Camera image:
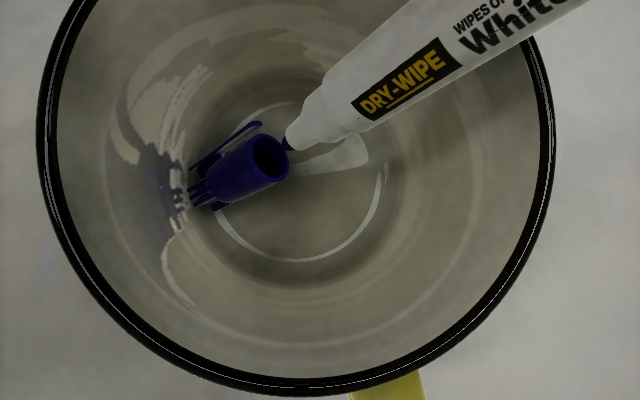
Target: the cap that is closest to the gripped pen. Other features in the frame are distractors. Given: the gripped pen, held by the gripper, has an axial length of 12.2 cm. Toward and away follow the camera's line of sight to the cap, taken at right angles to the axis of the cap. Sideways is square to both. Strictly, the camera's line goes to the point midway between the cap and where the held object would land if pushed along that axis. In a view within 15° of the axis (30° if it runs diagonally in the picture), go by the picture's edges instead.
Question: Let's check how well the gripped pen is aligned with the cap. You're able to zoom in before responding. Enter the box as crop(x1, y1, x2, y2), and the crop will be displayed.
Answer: crop(170, 50, 340, 220)
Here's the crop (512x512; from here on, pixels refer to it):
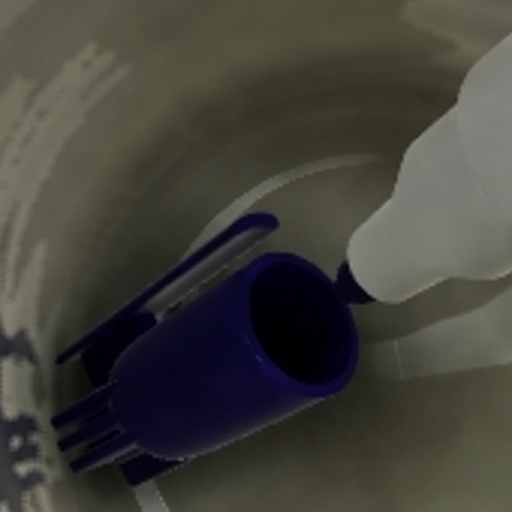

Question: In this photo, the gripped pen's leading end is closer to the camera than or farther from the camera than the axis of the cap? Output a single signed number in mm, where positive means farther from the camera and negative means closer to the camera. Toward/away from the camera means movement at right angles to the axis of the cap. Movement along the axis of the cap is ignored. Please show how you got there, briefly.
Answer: Leading end at (339, 294), cap at (302, 323)
Gap along the axis ≈ 10.7 mm
Pushed straight in, it lands at (267, 335)
Its miss has a component of 36.0 px closer to the camera
Scale that way ≈ 7.08 px/mm
Offset = 36.0 / 7.08 = 5.1 mm
=> -5.1

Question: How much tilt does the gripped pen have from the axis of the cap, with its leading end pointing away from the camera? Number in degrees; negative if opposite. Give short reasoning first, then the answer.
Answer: If it were straight, the gripped pen would be seen about 49° from end-on
It's seen about 38° from end-on
Its back end leans 49 - 38 = 11° closer to the camera, so its leading end points farther from the camera
=> +11

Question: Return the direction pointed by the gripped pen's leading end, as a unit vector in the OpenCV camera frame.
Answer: [-0.59, 0.25, 0.77]

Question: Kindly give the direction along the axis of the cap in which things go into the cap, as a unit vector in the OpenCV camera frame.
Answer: [-0.72, 0.28, 0.64]

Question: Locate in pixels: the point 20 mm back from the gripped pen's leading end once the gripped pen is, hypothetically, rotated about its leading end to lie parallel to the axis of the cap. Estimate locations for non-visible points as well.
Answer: (503, 201)
